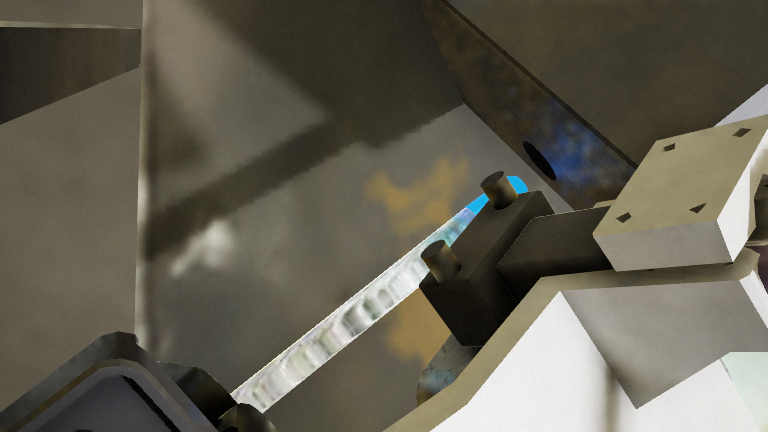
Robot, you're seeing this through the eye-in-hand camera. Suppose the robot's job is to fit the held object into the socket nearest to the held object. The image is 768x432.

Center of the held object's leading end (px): [520, 183]
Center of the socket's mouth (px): [539, 160]
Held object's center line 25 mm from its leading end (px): [444, 245]
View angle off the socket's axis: 77.9°
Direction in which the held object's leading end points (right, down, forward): [0.78, -0.61, 0.14]
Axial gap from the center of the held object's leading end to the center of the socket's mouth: 6.7 mm
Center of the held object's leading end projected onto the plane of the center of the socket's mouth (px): [541, 167]
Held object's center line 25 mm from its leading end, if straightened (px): [442, 245]

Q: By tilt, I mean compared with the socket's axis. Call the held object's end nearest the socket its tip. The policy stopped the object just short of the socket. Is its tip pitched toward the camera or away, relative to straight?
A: Its tip is pitched away from the camera.

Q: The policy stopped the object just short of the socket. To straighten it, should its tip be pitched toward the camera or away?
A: Its tip should be pitched toward the camera.

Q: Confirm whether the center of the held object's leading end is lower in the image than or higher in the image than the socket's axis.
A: Lower
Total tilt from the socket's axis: 8.0°
